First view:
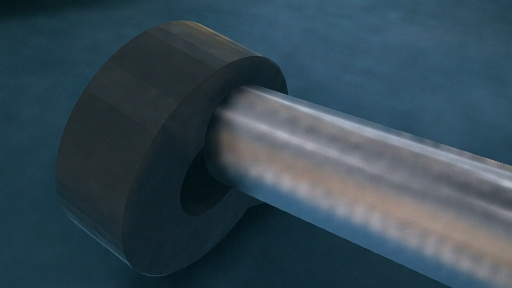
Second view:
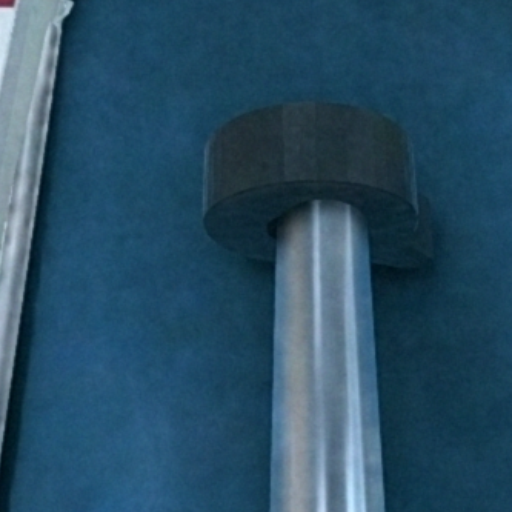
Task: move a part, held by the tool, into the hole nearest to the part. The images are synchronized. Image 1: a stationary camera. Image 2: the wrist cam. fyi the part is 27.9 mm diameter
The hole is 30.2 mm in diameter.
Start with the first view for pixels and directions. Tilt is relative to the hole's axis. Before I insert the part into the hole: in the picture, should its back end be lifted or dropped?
Dropped
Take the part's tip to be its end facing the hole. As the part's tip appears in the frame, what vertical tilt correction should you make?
Tip tilted up
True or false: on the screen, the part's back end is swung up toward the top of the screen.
True
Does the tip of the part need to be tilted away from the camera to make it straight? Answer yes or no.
no
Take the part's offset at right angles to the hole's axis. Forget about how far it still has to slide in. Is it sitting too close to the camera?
Yes
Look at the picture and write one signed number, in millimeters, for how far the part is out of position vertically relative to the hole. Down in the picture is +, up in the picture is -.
-12 mm
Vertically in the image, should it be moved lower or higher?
Lower
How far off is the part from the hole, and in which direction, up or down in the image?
12 mm up
